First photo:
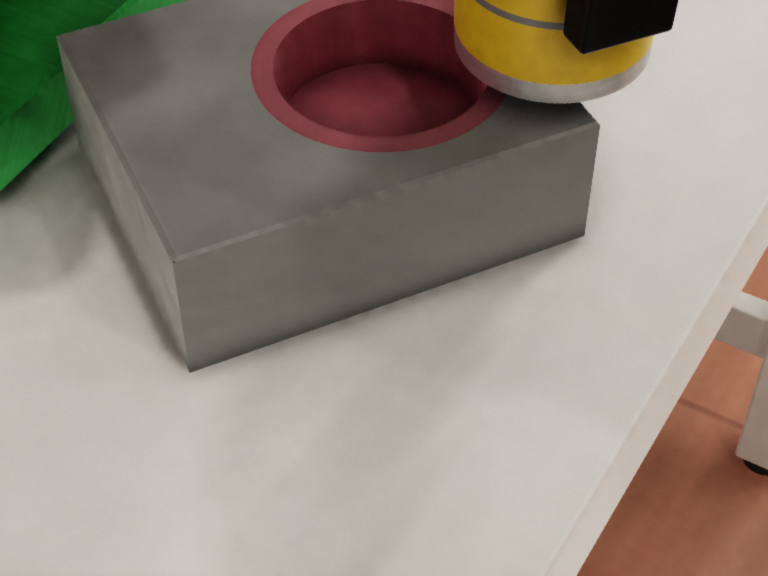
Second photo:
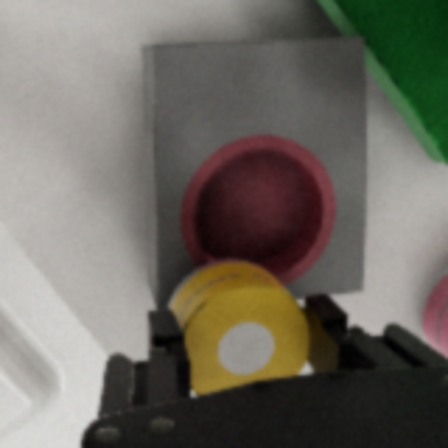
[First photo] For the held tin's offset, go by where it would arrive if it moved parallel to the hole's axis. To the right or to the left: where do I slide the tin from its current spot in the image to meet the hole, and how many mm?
To the left, 32.4 mm

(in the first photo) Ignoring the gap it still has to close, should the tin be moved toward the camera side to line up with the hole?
Yes

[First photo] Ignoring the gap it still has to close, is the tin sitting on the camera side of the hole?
No

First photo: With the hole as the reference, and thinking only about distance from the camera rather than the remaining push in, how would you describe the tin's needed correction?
Closer to the camera
